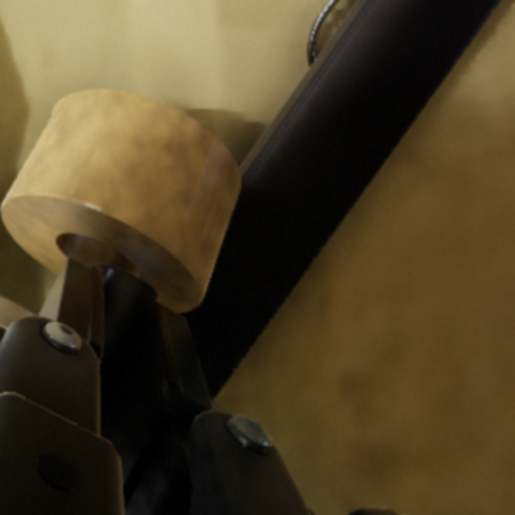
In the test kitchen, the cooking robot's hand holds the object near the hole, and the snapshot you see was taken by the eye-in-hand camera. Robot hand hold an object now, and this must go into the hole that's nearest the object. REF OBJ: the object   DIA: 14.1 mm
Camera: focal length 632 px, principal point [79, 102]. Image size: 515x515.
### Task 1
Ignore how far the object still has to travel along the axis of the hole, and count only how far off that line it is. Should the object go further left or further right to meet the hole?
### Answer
left

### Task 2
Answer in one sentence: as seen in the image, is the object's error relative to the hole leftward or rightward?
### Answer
Its error is rightward.

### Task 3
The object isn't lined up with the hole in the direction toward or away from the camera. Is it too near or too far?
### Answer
Too near

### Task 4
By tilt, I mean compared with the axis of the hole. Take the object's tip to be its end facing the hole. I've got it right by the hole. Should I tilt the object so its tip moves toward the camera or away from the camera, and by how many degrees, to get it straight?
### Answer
Tip away from the camera, 7°

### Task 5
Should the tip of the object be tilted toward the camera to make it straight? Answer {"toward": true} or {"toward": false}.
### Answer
{"toward": false}
